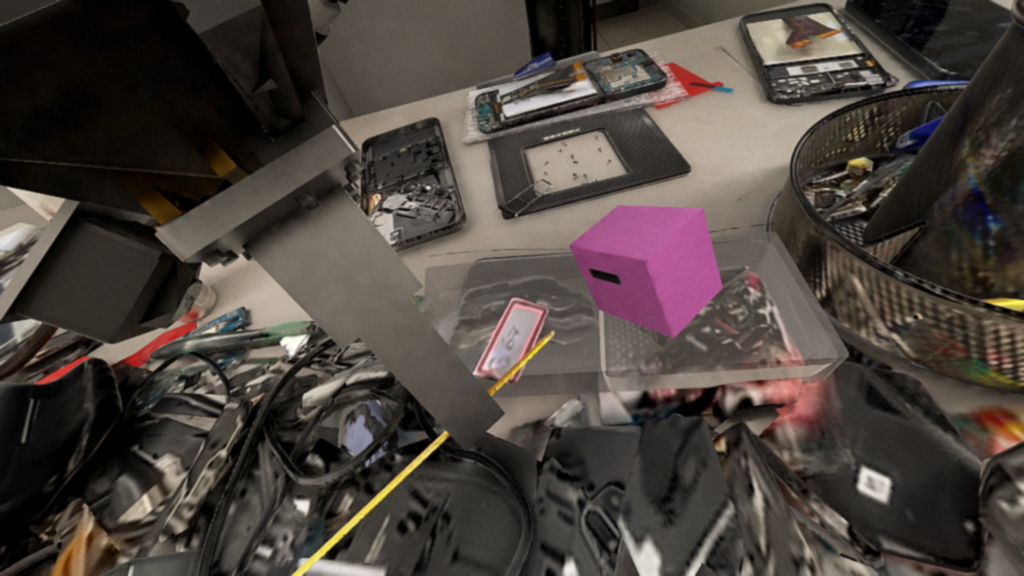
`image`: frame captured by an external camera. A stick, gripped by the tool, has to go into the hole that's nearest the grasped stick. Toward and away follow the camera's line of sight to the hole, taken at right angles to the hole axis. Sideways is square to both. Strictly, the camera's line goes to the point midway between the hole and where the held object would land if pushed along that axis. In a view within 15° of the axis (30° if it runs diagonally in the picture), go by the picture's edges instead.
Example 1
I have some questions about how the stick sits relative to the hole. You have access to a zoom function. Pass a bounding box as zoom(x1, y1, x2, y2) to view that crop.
zoom(440, 240, 670, 470)
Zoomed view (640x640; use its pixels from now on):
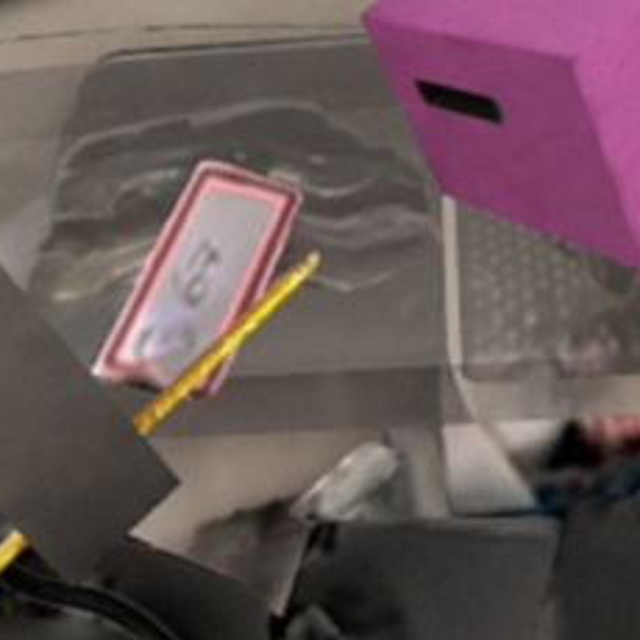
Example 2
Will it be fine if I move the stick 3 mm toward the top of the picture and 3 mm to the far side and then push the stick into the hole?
No. That move goes the wrong way. Roll the stick 34.0 degrees clockwise, as seen from its back end. Shift the stick 3 mm toward the top of the picture and 3 mm to the near side. Then slide it straight in.
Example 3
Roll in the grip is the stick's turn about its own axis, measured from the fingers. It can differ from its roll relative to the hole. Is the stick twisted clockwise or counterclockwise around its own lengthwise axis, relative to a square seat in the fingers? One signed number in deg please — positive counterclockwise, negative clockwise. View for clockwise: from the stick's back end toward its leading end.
22.5
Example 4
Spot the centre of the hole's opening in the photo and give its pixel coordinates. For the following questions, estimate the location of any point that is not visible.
(457, 100)
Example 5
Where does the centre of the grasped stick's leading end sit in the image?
(315, 255)
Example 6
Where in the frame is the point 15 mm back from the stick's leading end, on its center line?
(231, 333)
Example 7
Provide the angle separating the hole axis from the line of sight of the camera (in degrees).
61.8
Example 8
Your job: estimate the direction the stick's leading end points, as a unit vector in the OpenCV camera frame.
[0.73, -0.63, 0.26]
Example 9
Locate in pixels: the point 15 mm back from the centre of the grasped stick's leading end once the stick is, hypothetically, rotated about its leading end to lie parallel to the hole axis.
(230, 331)
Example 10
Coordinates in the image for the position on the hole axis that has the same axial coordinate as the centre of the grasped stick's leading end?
(306, 234)
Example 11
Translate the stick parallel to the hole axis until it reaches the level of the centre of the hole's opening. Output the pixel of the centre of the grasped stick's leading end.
(463, 122)
